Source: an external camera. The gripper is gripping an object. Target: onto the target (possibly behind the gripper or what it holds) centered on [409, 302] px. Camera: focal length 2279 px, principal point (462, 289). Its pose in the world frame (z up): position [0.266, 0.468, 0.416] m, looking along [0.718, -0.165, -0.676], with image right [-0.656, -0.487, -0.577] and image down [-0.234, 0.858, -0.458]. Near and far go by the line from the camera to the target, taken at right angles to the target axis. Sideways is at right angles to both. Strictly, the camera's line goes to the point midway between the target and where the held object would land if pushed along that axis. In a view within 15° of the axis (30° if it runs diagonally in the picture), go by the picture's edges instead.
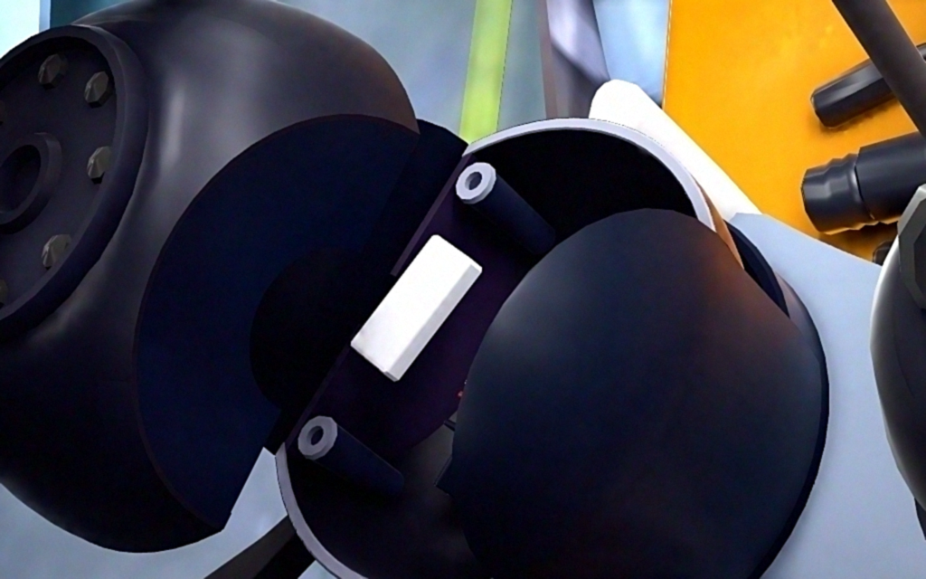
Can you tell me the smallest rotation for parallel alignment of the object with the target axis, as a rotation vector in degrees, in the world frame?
[6, 0, 0]

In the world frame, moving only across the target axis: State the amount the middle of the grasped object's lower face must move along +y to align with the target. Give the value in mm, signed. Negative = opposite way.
-18.7

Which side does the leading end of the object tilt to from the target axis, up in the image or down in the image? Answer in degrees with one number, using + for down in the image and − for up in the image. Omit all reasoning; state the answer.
-6.0

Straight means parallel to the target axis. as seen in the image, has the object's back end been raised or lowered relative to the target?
it's been lowered.

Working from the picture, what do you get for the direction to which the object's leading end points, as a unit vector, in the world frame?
[-0.01, -0.10, -0.99]

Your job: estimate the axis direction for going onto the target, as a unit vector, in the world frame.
[0.00, 0.00, -1.00]

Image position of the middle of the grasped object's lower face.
(207, 278)

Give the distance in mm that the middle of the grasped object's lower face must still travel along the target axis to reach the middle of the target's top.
43.0 mm

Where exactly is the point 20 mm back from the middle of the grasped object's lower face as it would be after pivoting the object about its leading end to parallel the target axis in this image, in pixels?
(133, 226)
